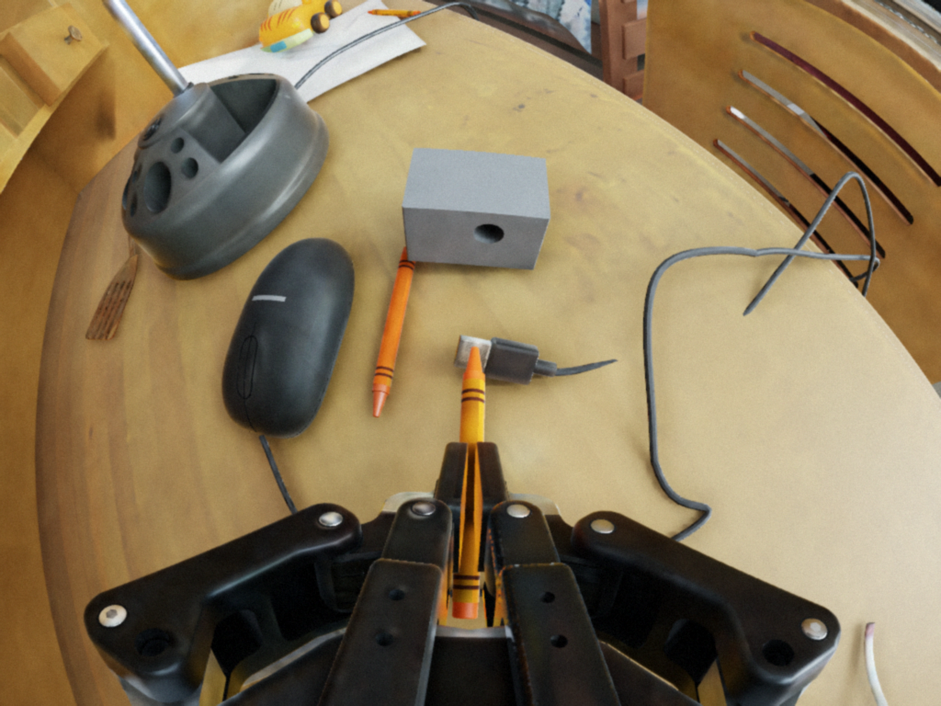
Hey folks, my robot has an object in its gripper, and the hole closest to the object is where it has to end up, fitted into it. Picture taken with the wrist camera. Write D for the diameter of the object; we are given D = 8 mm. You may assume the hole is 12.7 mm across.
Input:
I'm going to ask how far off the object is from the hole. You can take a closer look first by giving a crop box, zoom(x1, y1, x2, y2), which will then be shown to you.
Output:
zoom(340, 140, 650, 450)
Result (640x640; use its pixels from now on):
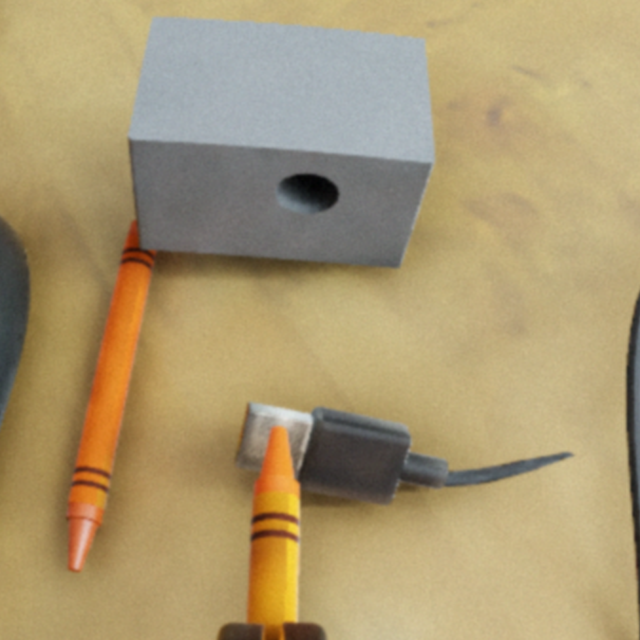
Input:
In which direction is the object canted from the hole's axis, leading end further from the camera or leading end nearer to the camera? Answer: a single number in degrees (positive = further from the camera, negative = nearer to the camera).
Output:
+5
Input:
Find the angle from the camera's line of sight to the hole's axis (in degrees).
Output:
51 degrees
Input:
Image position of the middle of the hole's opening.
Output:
(307, 194)
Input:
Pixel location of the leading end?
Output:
(278, 428)
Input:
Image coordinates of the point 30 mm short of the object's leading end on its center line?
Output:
(272, 592)
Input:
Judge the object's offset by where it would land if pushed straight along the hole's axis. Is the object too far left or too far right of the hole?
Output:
left
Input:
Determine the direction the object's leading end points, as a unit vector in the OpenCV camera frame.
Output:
[0.04, -0.88, 0.48]
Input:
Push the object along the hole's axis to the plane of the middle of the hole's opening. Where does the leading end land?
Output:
(289, 199)
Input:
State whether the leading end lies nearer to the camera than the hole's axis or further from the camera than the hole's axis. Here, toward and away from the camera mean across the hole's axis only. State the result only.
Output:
further
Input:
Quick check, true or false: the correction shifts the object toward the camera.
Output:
True
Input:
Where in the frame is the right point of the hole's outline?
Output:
(339, 195)
